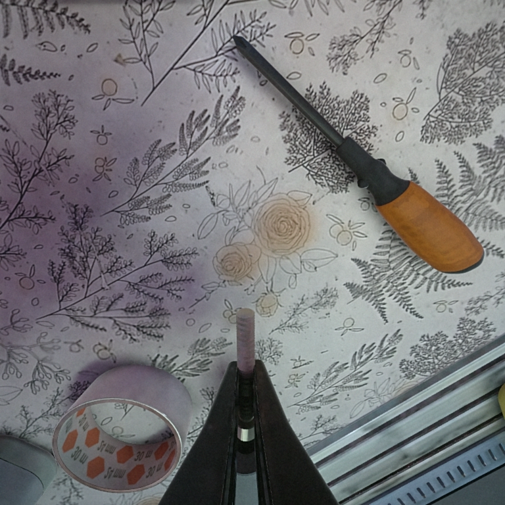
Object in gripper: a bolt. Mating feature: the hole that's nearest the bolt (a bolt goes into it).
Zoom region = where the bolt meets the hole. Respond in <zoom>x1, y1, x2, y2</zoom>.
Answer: <zoom>160, 325, 340, 505</zoom>
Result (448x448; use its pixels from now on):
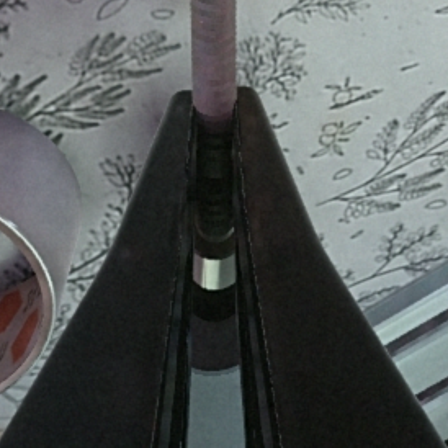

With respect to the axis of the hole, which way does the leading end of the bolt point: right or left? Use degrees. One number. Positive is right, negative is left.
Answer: -2

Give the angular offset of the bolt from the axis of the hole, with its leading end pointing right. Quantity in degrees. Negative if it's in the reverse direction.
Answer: -2

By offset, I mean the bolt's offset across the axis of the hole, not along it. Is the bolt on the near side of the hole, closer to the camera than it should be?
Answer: Yes
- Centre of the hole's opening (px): (215, 274)
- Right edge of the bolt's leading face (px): (248, 248)
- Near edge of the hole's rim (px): (217, 321)
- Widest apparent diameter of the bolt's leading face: 76 px
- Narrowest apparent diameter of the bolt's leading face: 65 px
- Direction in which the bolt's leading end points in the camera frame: [0.00, 0.98, 0.20]
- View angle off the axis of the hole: 33°
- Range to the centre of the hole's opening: 14.0 cm
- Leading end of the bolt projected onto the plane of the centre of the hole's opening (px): (218, 306)
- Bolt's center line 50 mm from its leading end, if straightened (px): (206, 34)
